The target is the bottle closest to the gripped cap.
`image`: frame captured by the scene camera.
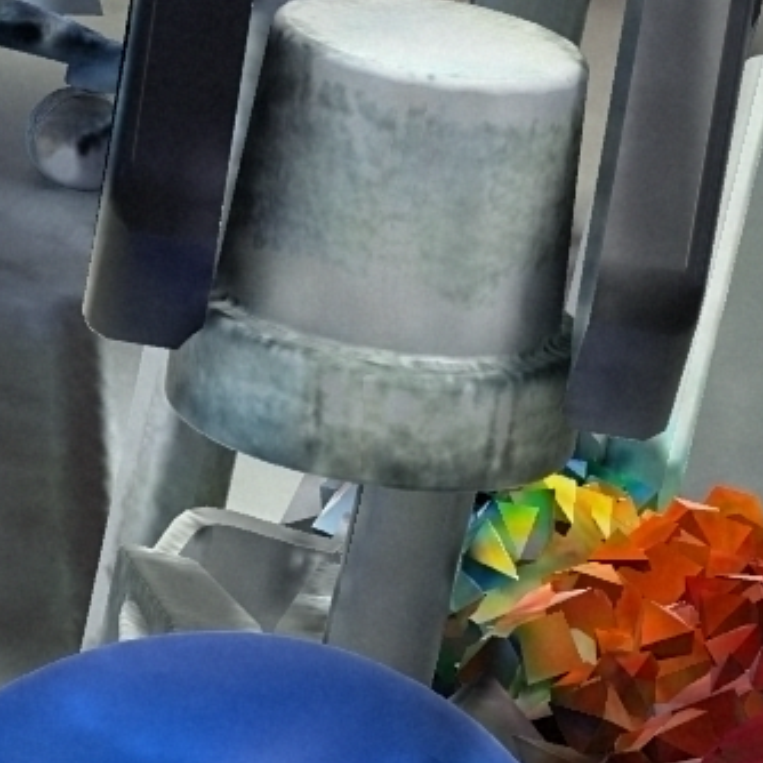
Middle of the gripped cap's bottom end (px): (368, 422)
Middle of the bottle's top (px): (300, 650)
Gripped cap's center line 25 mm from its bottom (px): (432, 31)

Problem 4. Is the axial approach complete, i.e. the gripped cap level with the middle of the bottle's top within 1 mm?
No
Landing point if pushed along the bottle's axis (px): (312, 670)

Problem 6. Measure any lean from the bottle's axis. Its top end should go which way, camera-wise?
Away from the camera.

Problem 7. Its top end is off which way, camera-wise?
Toward the camera.

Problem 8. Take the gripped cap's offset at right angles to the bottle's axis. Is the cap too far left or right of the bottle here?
right

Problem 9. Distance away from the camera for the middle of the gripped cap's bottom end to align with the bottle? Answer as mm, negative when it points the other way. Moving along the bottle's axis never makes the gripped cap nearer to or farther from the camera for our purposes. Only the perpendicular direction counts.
4.8

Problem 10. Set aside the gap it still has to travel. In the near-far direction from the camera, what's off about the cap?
It's too near the camera.

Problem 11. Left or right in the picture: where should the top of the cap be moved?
Right

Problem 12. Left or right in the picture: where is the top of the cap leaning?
Left
